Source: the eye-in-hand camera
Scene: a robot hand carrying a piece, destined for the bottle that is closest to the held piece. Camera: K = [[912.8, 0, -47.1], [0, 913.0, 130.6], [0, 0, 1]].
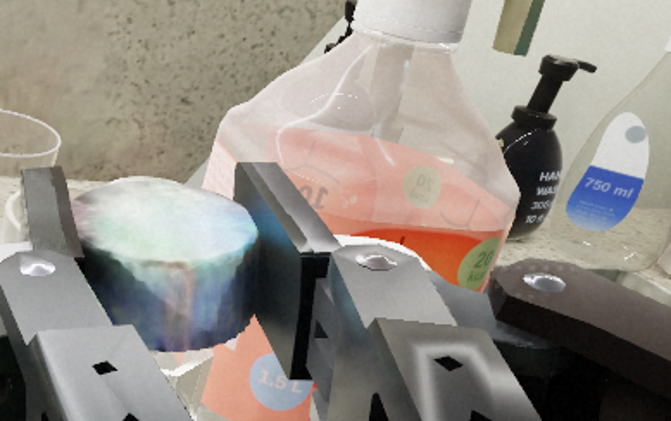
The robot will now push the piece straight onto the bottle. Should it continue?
No. Tilt the piece's upper end 9.6° to the right, pivoting on its bottom. Shift the piece 2 mm to the left and 2 mm toward the viewer. Then push it straight on.
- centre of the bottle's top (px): (134, 326)
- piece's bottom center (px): (154, 299)
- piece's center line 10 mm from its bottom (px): (157, 248)
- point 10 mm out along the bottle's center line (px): (147, 277)
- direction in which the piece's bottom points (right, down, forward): [0.02, 0.94, 0.35]
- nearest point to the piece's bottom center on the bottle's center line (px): (141, 300)
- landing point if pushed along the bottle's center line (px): (147, 324)
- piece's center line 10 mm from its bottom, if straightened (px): (167, 249)
